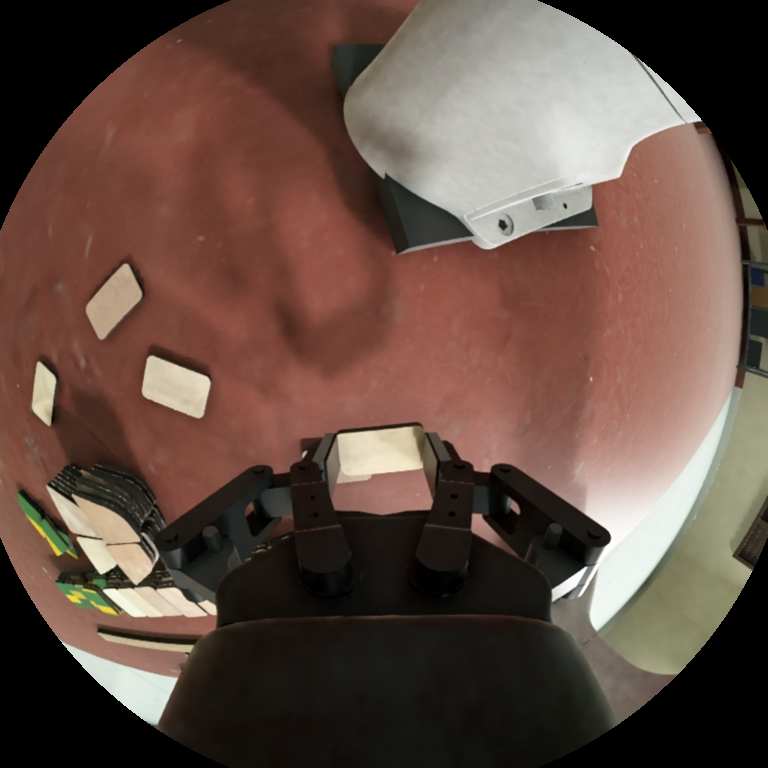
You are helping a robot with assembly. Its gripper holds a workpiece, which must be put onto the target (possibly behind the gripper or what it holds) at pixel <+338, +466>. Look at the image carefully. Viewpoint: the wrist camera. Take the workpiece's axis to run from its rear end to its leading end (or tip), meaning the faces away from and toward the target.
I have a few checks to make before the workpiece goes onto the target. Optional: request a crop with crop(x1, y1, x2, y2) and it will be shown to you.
crop(260, 290, 510, 540)
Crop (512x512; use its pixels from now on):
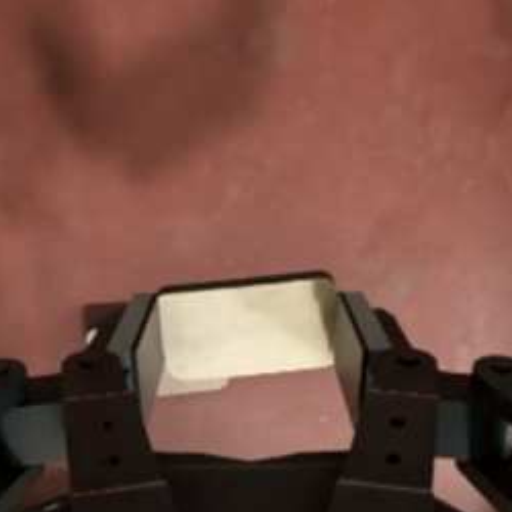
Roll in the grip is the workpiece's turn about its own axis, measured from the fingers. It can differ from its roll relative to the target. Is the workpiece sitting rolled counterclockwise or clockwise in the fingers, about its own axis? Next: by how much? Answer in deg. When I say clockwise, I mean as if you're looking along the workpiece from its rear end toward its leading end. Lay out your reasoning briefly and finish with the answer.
Across its leading end, its midline runs from (162, 330) to (335, 313)
Square in the fingers, that would run from (161, 322) to (335, 321)
So it's rolled about 6° counterclockwise
Final answer: 6° counterclockwise
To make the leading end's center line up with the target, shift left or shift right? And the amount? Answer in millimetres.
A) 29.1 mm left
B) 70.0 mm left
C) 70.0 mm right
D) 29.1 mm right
A
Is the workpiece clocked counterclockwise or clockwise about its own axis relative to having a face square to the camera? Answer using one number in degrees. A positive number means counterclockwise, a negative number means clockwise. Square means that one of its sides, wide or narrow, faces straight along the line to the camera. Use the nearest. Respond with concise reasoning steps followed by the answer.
Across its leading end, its midline runs from (162, 330) to (335, 313)
Square to the camera, that would run from (161, 322) to (335, 320)
So it's rolled about 6° counterclockwise
Final answer: +6
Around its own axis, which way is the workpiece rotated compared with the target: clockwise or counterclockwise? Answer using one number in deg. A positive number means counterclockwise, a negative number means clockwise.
+9
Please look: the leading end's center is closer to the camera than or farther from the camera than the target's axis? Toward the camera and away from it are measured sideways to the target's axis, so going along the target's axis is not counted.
Closer
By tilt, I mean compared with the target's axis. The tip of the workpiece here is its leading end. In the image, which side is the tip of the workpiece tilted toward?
Right
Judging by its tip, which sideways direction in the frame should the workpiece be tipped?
Left
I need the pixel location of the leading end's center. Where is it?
(248, 322)
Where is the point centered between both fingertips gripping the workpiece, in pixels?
(248, 332)
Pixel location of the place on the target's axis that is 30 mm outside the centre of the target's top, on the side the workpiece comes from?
(174, 412)
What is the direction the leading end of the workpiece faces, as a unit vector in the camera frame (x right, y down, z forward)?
[-0.01, -0.37, 0.93]
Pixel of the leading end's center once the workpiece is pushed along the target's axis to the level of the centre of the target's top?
(220, 275)
